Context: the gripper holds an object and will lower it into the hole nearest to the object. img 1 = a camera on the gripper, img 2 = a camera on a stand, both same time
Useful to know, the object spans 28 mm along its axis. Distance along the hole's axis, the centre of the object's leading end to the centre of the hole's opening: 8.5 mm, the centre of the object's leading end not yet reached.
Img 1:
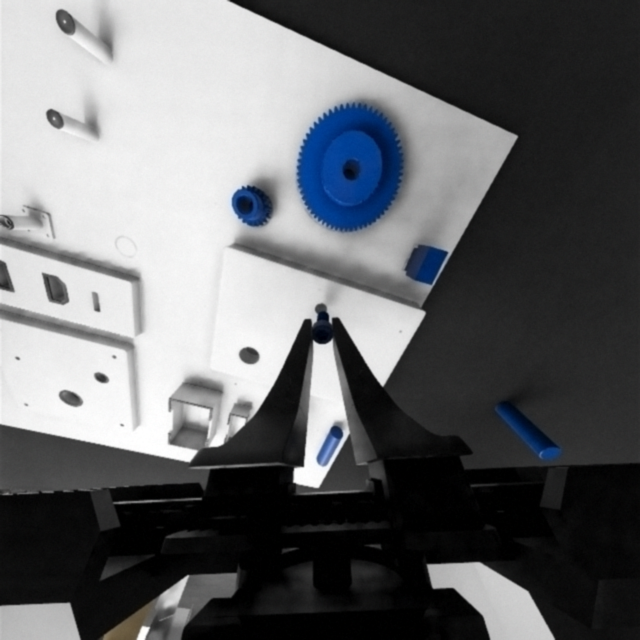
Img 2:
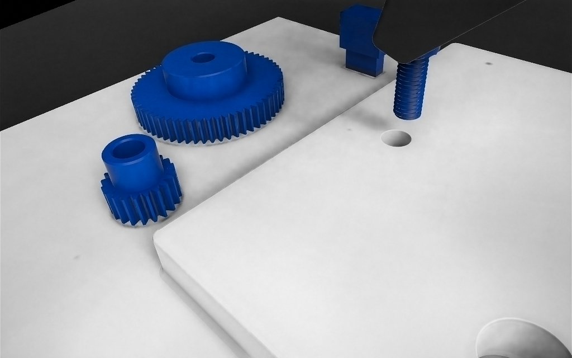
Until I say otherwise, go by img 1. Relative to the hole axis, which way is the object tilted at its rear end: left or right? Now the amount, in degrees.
left, 1 degree

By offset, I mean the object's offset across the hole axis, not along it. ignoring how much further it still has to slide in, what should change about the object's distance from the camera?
make it closer

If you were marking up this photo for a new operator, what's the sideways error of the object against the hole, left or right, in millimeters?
Right, 1.6 mm

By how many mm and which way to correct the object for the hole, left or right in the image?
1.6 mm left
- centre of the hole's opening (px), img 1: (321, 309)
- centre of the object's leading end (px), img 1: (323, 316)
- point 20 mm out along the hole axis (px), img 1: (320, 320)
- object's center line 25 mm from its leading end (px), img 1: (322, 332)
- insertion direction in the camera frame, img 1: [0.01, -0.41, 0.91]
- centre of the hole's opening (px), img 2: (396, 137)
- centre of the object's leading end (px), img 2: (406, 112)
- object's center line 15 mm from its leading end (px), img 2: (412, 66)
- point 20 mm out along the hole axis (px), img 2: (403, 78)
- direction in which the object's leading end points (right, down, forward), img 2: [0.08, 0.75, 0.65]
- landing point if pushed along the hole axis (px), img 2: (403, 136)
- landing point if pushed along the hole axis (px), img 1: (323, 311)
